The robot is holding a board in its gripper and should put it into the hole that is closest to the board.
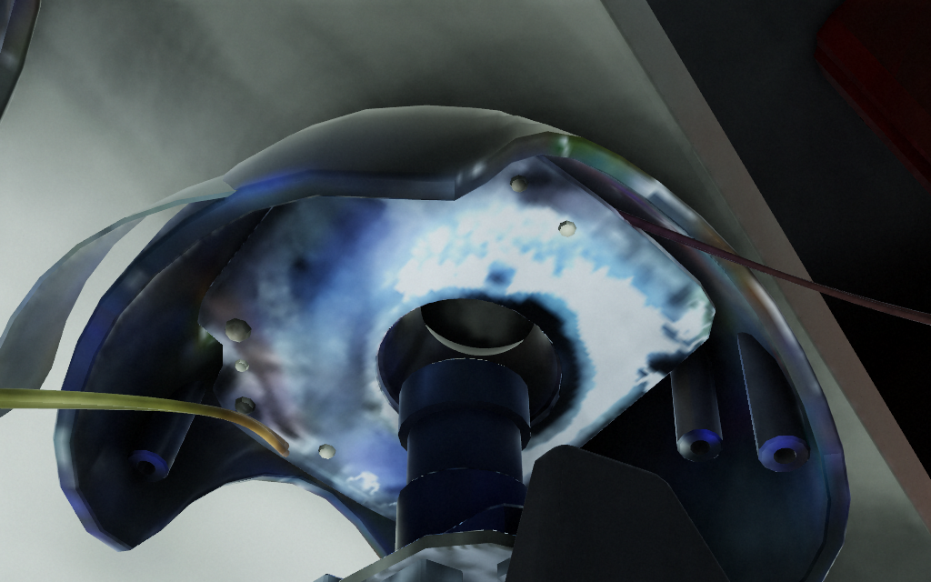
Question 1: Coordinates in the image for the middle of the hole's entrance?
(468, 374)
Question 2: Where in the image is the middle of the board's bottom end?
(464, 392)
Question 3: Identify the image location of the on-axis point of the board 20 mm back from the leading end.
(465, 540)
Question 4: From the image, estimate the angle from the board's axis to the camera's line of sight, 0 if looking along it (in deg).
57°
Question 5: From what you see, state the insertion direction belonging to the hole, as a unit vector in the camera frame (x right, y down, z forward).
[0.10, -0.58, 0.81]
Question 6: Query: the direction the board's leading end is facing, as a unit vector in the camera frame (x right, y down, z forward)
[-0.01, -0.78, 0.63]
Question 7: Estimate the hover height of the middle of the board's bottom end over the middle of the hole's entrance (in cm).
0.33 cm
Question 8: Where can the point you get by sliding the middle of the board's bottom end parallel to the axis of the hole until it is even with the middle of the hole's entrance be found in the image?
(466, 375)
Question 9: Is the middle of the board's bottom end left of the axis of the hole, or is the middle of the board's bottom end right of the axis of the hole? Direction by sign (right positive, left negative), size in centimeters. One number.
-0.02
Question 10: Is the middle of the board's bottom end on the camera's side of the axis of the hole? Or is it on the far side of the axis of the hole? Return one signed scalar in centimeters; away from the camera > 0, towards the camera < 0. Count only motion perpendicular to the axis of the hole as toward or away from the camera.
+0.01
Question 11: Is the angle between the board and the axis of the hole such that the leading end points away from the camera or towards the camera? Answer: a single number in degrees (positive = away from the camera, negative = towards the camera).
-15
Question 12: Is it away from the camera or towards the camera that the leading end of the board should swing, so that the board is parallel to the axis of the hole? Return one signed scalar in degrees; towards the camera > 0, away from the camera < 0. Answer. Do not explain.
-15
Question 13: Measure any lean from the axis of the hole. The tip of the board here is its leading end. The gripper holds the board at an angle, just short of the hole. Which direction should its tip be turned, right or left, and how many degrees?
Right, 8 degrees
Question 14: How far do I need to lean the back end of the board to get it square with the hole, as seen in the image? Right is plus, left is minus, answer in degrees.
-8°
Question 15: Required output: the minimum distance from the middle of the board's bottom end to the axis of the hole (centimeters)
0.02 cm
